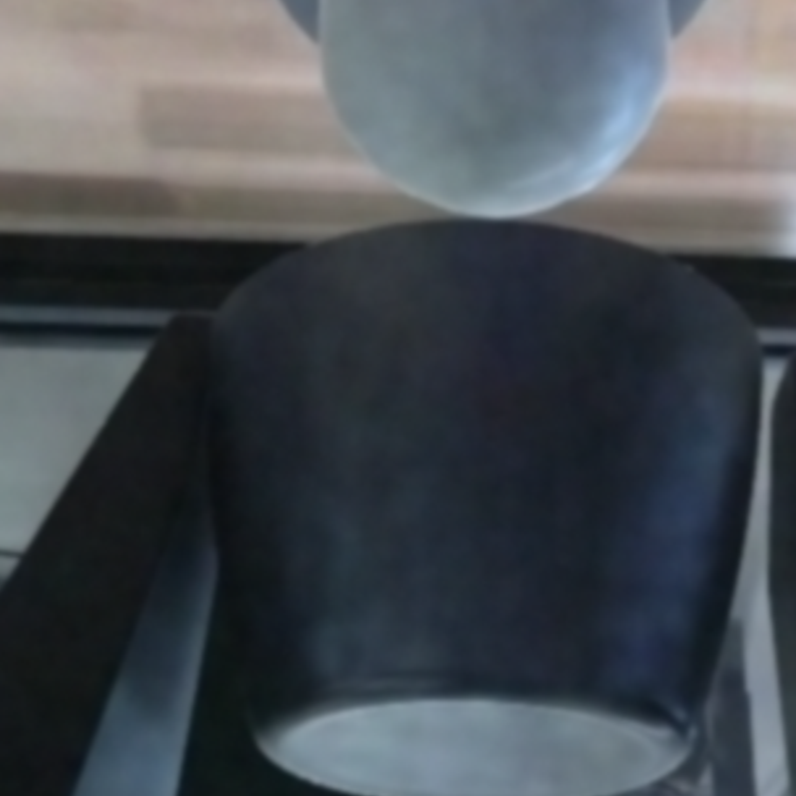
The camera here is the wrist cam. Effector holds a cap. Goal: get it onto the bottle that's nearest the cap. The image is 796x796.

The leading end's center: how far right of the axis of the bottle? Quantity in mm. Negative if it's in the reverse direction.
0.2
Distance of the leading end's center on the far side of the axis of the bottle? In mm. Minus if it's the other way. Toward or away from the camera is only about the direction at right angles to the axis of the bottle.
-1.6
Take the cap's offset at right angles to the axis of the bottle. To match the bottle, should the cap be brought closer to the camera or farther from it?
Farther
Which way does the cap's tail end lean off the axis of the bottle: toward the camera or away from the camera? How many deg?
0°
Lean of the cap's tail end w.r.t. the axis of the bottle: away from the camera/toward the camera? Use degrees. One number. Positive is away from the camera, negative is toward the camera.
0
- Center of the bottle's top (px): (491, 181)
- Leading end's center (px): (486, 372)
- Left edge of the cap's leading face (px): (210, 362)
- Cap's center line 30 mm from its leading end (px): (471, 741)
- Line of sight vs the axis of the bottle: 54°
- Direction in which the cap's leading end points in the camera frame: [0.02, -0.85, 0.52]
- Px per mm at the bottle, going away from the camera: 6.6
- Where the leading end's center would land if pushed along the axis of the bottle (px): (493, 170)
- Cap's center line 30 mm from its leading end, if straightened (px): (473, 740)
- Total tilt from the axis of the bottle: 0°
